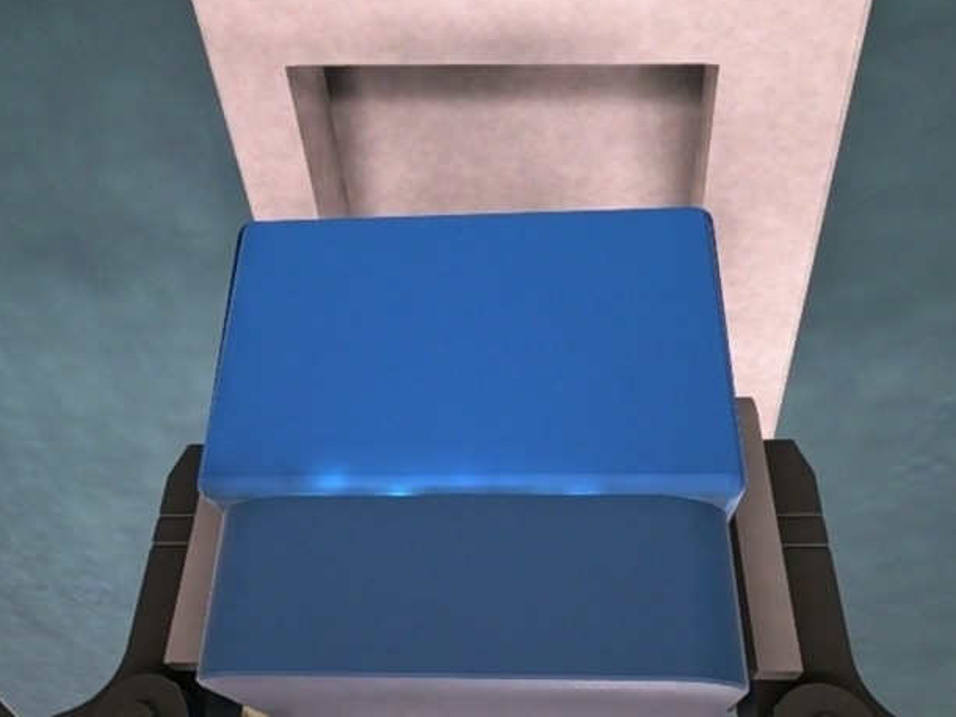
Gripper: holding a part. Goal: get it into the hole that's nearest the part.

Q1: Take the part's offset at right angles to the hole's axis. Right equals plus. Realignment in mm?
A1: 0.6 mm
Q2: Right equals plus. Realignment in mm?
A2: 0.6 mm
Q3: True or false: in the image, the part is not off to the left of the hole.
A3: False
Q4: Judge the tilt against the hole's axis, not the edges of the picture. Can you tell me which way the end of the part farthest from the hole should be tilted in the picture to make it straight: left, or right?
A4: Left
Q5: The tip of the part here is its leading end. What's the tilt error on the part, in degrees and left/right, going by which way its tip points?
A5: 7° left
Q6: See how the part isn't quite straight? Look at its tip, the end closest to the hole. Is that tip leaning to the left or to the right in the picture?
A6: Left
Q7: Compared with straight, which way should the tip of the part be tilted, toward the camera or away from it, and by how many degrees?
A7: Away from the camera, 16°
